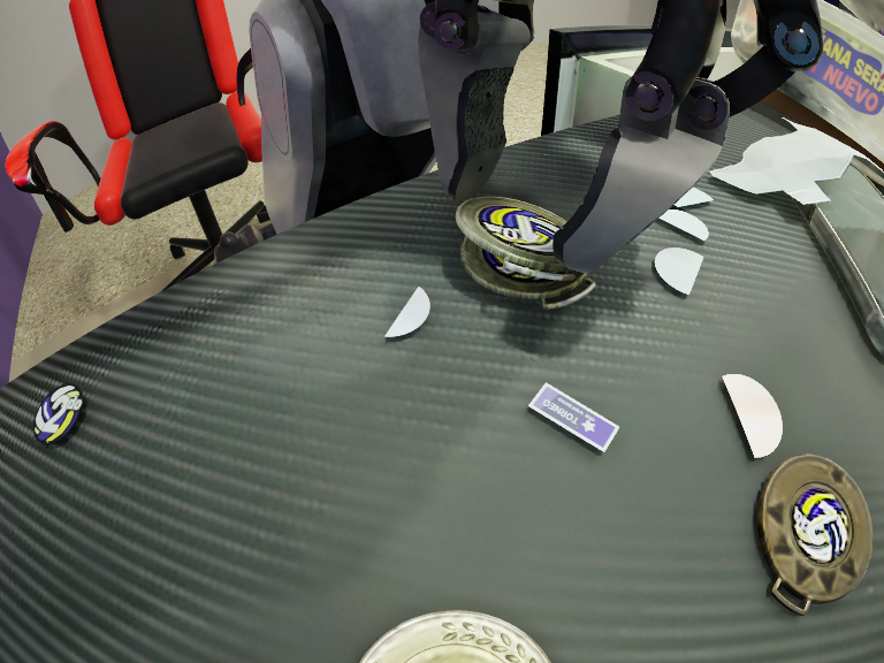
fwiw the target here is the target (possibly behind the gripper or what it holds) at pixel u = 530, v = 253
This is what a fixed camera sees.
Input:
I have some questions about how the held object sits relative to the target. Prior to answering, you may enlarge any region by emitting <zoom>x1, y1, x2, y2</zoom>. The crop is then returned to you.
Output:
<zoom>380, 90, 660, 370</zoom>
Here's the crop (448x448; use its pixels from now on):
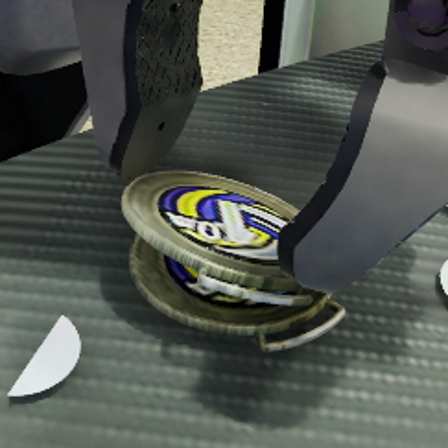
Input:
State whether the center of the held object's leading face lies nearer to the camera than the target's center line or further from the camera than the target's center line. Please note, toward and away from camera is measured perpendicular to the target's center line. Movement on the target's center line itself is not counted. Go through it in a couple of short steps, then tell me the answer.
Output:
Leading end at (231, 235), target at (240, 261)
Gap along the axis ≈ 9.6 mm
Pushed straight on, it lands at (227, 276)
Its miss has a component of 16.8 px nearer to the camera
Scale that way ≈ 3.43 px/mm
Offset = 16.8 / 3.43 = 4.9 mm
So: nearer
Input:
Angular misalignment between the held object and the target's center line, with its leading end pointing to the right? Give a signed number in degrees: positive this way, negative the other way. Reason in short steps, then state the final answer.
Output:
Leading end at (231, 235)
10 mm back along its center line: (249, 184)
If it were straight, that would be at (236, 187)
The difference has a component of 12.3 px to the right
At about 5.99 px/mm, that's 12.3 / 5.99 = 2.1 mm
Its back end leans asin(2.1 / 10) = 12° that way, so its leading end points to the left
So: -12
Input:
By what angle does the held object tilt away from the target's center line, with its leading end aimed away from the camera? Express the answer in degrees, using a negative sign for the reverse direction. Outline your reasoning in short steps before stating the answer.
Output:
If it were straight, the held object would be seen about 53° from end-on
It's seen about 66° from end-on
Its back end leans 66 - 53 = 13° further from the camera, so its leading end points nearer to the camera
So: -13
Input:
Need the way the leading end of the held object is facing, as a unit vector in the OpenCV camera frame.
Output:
[-0.21, 0.75, 0.62]
